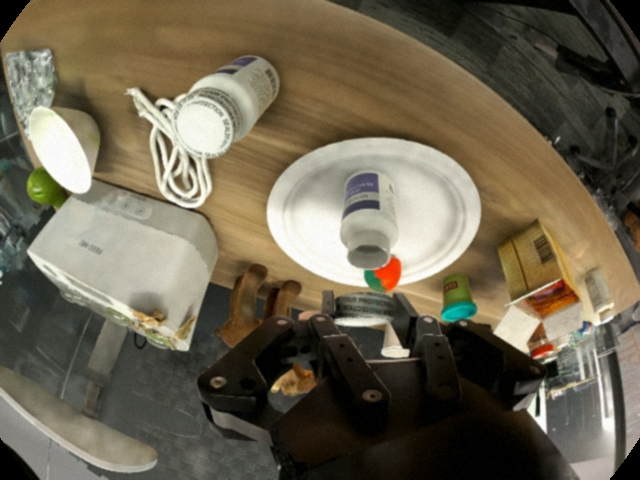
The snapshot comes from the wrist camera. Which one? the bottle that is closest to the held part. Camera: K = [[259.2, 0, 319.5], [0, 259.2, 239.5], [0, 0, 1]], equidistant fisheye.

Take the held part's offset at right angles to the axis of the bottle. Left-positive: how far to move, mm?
-3 mm

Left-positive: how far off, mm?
3 mm

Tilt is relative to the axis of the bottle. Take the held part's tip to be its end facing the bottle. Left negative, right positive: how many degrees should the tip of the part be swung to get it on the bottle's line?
4°

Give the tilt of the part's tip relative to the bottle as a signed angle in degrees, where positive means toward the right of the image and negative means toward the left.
-4°

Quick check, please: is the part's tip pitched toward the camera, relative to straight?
Yes

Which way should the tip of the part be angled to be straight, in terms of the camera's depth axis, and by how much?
Away from the camera, 12°

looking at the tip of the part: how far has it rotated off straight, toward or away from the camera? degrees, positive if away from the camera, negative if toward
-12°
